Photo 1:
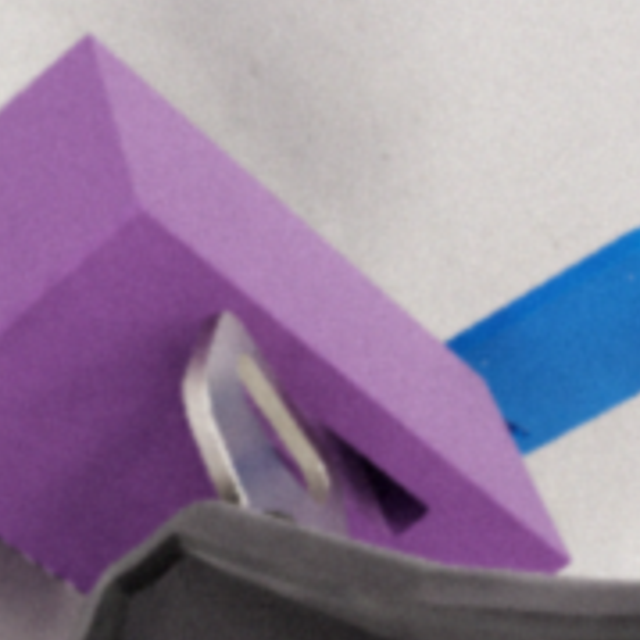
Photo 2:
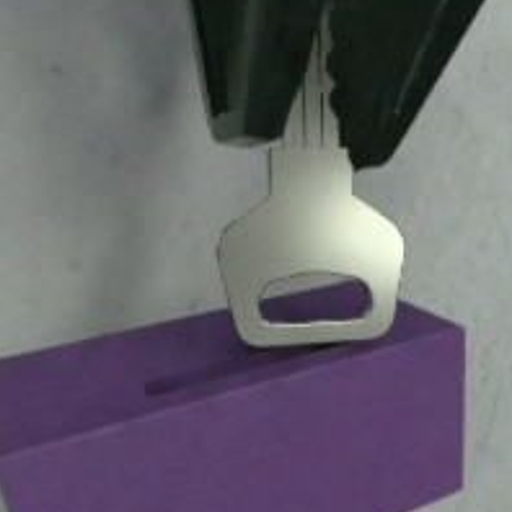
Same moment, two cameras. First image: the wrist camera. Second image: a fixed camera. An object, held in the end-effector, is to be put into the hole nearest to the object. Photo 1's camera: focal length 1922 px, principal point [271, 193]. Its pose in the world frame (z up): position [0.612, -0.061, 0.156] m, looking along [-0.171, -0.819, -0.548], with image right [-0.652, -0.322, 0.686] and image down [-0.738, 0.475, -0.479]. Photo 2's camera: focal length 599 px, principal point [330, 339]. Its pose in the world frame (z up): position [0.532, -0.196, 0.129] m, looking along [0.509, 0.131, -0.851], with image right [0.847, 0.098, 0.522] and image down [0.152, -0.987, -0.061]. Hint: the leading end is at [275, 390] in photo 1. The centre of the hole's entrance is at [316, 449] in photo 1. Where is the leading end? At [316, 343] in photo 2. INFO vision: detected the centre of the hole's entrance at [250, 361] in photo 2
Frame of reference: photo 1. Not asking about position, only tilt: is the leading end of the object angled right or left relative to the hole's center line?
Right

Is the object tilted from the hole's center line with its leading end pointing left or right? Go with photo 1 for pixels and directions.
Right

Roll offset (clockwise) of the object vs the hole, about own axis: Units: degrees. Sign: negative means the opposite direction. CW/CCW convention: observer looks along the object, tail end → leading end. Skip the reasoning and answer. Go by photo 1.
12

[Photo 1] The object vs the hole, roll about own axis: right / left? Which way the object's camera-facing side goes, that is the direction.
Right

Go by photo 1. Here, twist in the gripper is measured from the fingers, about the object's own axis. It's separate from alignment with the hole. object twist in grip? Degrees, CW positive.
+15°

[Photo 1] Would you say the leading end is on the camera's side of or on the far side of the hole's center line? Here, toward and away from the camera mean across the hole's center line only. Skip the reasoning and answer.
Camera's side

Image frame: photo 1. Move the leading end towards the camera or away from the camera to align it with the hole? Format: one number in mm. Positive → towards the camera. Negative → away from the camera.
-9.0
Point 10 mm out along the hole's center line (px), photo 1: [344, 526]
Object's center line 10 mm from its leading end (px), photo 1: [273, 470]
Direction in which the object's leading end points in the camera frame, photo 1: [0.02, -0.56, 0.83]
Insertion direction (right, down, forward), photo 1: [-0.21, -0.53, 0.82]
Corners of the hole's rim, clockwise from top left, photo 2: [140, 383], [335, 332], [350, 342], [147, 397]
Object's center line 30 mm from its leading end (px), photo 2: [308, 112]
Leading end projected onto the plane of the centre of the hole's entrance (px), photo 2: [317, 351]
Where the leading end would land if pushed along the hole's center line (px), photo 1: [272, 381]

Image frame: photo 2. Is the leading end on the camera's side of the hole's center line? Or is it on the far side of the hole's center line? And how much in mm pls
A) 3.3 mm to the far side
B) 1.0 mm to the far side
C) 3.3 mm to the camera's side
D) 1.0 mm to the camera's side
B

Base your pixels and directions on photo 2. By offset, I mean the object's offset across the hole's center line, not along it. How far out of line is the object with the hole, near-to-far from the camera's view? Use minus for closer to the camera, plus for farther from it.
+1.0 mm
